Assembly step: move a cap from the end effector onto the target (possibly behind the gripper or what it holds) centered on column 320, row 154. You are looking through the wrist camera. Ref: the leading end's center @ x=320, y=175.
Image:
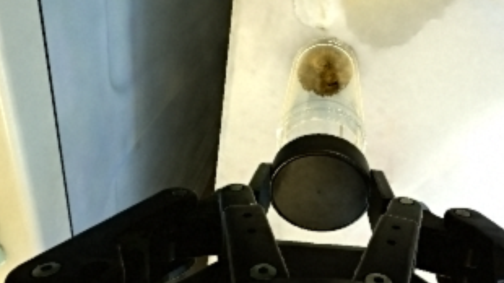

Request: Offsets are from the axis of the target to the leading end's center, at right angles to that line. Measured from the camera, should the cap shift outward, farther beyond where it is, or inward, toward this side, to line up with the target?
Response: Inward
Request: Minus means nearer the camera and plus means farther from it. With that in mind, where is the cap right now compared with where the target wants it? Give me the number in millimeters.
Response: +11.4 mm
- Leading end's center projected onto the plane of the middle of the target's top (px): x=320, y=171
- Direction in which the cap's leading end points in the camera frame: [0.04, -0.45, 0.89]
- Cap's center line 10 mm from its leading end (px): x=319, y=188
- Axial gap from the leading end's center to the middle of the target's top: 2.6 mm
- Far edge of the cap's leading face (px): x=317, y=212
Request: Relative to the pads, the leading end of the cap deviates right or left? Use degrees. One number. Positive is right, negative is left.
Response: 0
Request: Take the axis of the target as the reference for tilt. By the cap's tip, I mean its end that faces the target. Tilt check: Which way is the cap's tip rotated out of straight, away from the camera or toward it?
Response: The tip is rotated 3° away from the camera.
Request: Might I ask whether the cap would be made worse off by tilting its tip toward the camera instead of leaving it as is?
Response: No
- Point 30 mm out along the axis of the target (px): x=316, y=197
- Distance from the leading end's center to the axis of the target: 11.4 mm
